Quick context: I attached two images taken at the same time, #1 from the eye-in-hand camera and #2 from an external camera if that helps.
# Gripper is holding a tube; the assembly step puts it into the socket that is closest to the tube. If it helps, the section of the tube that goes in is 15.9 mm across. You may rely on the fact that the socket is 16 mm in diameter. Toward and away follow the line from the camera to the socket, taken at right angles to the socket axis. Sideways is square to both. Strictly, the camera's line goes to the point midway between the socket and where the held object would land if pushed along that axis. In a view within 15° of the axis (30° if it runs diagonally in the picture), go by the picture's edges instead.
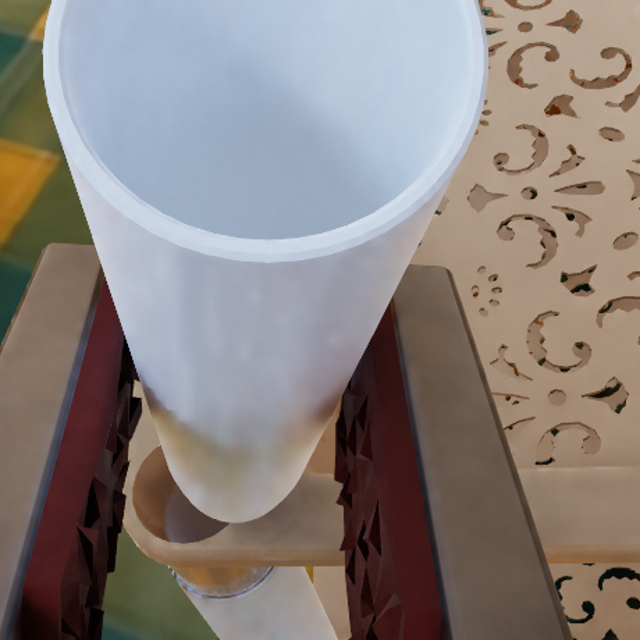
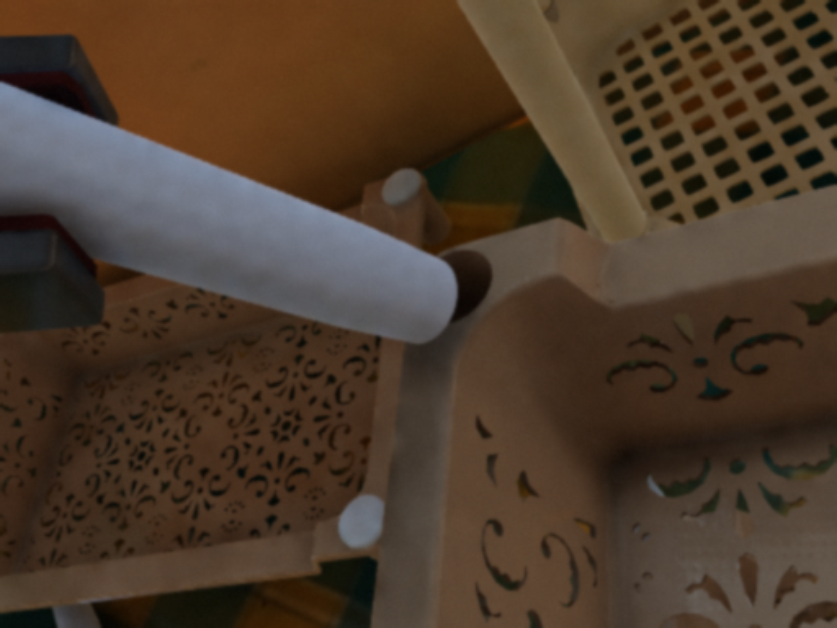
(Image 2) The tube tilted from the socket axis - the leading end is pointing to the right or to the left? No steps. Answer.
Right
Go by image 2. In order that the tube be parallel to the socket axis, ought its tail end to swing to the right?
Yes
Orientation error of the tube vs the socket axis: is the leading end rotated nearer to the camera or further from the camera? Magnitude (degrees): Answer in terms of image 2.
1° further
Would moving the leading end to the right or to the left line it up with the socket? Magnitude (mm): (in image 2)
5.0 mm right
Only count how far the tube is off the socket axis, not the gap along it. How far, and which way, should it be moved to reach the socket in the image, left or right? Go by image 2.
5.0 mm right
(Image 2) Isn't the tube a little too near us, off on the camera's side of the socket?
Yes
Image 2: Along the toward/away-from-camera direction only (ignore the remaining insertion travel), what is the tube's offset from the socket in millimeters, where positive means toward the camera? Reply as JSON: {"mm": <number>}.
{"mm": 6.3}
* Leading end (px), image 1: (234, 464)
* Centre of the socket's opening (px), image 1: (189, 486)
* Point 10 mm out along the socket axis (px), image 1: (171, 454)
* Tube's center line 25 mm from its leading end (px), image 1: (237, 433)
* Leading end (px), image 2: (427, 301)
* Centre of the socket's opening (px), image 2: (452, 286)
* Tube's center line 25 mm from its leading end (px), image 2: (311, 262)
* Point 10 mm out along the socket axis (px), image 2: (426, 255)
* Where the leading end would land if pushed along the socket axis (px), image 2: (447, 323)
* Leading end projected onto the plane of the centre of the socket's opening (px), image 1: (246, 488)
